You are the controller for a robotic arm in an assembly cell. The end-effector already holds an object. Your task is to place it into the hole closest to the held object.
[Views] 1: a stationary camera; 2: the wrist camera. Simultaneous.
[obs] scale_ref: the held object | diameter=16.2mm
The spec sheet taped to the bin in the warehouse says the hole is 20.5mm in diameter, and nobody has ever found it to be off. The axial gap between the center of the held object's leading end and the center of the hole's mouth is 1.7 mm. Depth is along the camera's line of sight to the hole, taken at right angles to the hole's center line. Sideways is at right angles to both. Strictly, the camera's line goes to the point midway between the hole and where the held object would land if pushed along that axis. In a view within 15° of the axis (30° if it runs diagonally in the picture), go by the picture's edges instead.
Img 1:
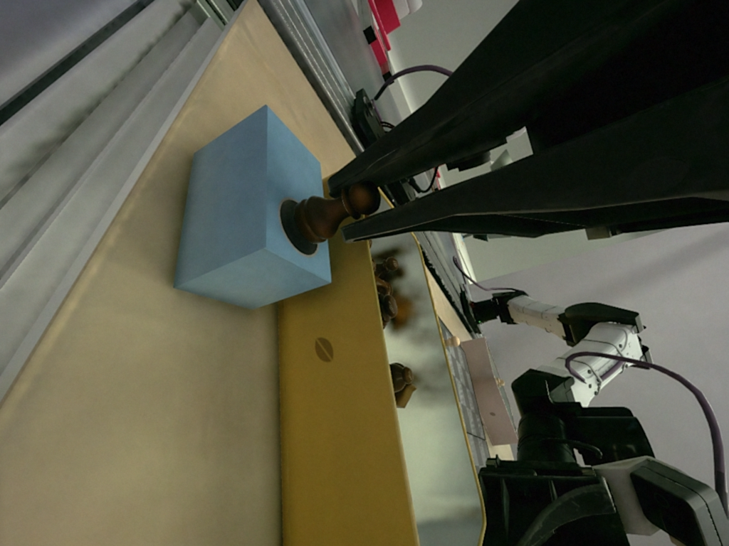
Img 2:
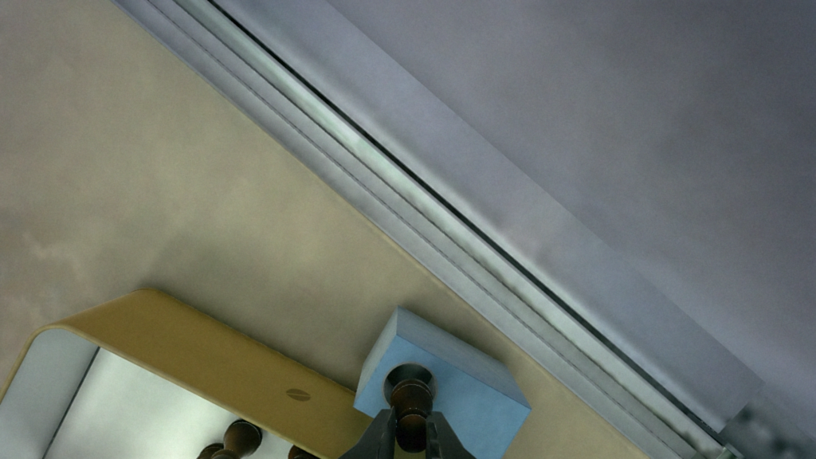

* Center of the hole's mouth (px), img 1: (300, 227)
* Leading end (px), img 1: (307, 224)
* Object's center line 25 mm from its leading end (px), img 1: (369, 195)
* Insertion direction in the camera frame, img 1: [-0.88, 0.30, 0.37]
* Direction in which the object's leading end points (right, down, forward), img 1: [-0.88, 0.31, 0.37]
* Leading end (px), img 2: (411, 396)
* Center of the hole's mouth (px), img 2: (409, 388)
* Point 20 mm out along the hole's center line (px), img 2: (410, 417)
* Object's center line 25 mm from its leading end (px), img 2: (413, 436)
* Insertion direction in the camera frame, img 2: [-0.01, -0.09, 1.00]
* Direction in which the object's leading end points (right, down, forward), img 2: [-0.02, -0.09, 1.00]
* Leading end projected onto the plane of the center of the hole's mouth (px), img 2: (411, 394)
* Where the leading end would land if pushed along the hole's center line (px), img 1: (303, 225)
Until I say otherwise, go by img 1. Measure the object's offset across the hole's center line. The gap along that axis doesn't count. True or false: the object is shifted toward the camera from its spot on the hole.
False
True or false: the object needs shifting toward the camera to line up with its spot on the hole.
True
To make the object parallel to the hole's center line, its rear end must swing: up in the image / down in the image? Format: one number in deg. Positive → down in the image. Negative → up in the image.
1
